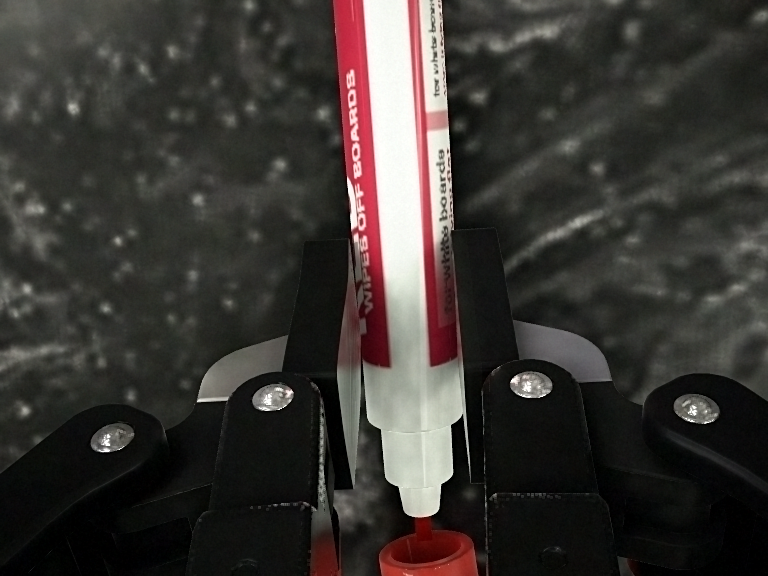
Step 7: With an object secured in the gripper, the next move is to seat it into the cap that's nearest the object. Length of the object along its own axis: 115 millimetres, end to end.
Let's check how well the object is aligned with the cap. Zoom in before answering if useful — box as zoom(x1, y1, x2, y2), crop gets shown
zoom(320, 336, 560, 576)
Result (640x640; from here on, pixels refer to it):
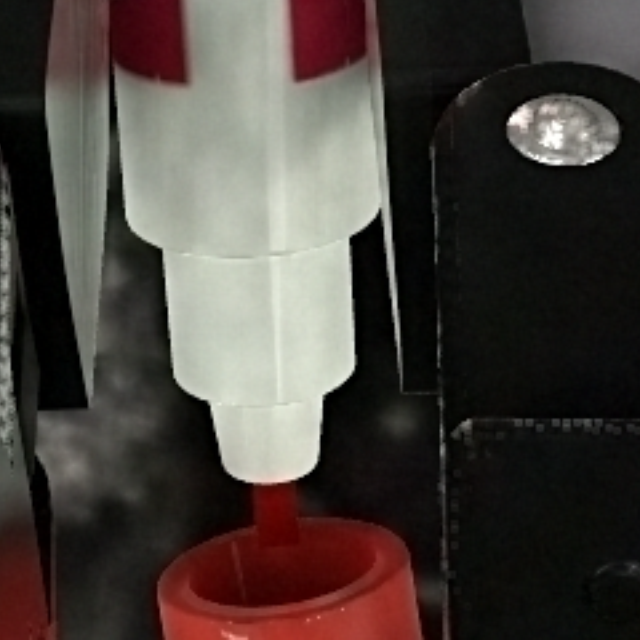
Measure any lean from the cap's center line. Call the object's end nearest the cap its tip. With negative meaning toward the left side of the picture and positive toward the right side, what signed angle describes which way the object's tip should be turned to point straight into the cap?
+5°
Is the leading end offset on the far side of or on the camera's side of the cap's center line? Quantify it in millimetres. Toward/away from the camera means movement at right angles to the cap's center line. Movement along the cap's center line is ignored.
far side, 1.6 mm
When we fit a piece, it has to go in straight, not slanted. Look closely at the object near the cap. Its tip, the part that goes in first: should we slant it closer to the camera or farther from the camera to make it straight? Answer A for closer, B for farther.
A
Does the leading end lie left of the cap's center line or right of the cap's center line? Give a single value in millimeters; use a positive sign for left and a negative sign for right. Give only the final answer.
0.0
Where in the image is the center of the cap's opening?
[281, 566]
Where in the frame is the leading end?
[276, 536]
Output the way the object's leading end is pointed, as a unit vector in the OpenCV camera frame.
[0.07, 0.97, 0.22]
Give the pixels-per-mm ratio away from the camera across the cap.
5.8
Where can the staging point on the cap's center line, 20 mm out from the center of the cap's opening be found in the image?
[235, 278]
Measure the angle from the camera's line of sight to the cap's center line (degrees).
68 degrees
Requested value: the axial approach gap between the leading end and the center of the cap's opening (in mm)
1.5 mm
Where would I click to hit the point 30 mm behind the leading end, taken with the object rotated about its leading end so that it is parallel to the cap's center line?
[207, 105]
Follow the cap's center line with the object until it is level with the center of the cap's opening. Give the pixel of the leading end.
[279, 557]
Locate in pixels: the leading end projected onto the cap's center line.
[278, 545]
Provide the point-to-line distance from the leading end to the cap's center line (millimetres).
1.6 mm
